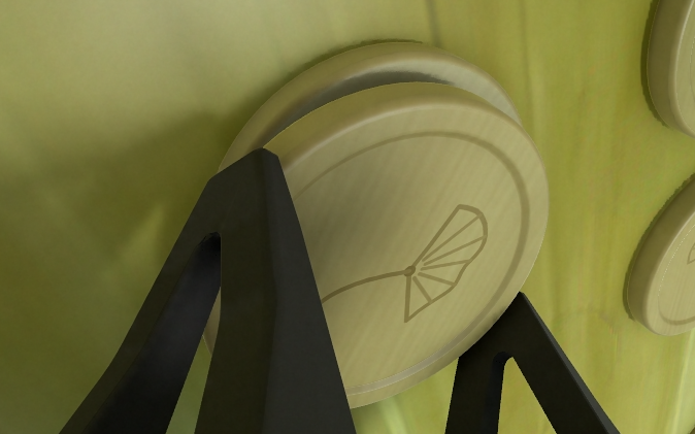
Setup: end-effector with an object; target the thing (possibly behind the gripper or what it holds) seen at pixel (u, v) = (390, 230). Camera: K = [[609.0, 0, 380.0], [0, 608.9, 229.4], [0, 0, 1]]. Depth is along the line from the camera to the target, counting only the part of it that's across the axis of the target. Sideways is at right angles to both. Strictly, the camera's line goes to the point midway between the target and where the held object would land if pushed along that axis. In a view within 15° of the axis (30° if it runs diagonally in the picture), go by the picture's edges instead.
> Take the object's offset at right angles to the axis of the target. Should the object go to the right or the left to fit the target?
It should go to the right.
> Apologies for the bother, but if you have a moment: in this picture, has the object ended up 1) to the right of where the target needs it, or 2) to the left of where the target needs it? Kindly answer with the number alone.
2
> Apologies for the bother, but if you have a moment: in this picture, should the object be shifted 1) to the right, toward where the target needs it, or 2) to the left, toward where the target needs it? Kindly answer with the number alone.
1
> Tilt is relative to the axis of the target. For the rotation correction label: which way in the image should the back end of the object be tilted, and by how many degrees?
Right, 3°
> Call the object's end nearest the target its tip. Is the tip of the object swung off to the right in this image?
Yes.
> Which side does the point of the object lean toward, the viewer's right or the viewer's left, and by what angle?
The viewer's right, 3°
